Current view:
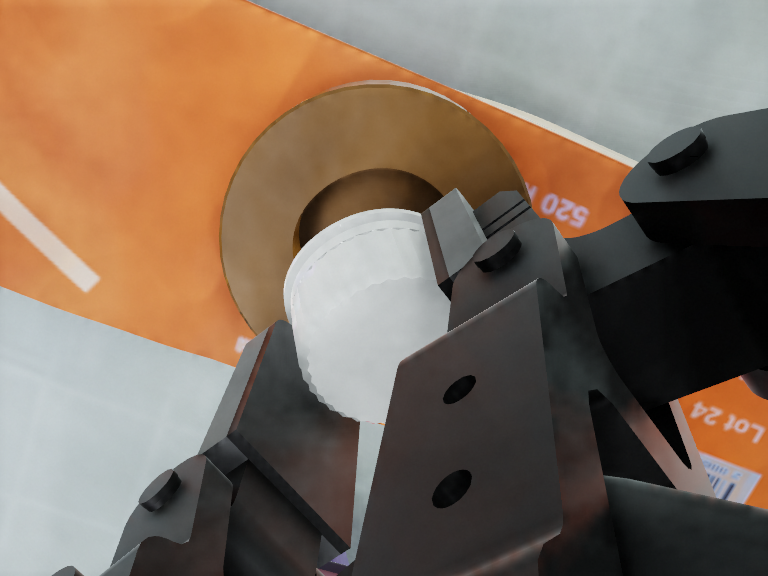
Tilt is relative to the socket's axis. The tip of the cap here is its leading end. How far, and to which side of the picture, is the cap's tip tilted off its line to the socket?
9° to the left
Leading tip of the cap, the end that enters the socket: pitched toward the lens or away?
Toward the lens
